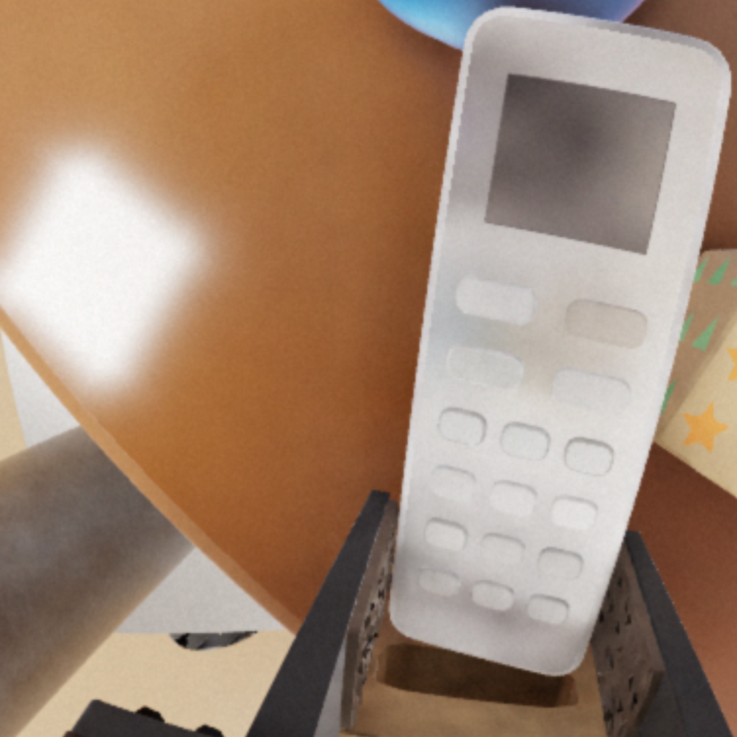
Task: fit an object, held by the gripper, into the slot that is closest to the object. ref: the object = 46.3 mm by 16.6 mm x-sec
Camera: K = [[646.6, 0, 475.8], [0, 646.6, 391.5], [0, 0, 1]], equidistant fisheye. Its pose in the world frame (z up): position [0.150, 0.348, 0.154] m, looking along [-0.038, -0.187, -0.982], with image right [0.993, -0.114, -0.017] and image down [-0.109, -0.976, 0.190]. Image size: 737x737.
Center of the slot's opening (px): (477, 675)
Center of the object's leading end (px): (484, 642)
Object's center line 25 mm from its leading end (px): (502, 563)
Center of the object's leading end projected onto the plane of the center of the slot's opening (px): (478, 675)
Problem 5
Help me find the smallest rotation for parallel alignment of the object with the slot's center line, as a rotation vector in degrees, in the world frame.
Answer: [-12, 3, 1]
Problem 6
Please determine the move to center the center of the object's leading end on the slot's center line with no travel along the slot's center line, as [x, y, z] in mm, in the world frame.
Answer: [-0.3, 0.1, 0.1]
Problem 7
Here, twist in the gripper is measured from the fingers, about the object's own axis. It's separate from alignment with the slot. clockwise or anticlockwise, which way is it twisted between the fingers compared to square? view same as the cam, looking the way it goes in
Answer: clockwise
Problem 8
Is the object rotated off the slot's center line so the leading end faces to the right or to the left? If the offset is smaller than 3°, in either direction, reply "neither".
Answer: neither
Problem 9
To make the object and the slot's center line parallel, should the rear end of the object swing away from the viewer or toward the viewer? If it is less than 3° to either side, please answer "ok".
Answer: Away
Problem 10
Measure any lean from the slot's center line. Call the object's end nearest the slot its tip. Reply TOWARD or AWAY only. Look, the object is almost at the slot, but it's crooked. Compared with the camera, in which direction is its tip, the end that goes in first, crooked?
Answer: AWAY
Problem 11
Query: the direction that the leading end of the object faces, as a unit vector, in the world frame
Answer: [-0.26, -0.94, -0.21]
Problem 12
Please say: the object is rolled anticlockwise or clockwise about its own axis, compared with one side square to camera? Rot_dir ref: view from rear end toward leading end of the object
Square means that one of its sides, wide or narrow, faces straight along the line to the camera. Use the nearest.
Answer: Clockwise
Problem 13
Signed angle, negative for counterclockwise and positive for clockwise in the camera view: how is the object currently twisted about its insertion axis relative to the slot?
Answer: 11°
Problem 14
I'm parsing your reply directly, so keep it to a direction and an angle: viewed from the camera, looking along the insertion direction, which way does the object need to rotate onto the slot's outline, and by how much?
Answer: counterclockwise 11°
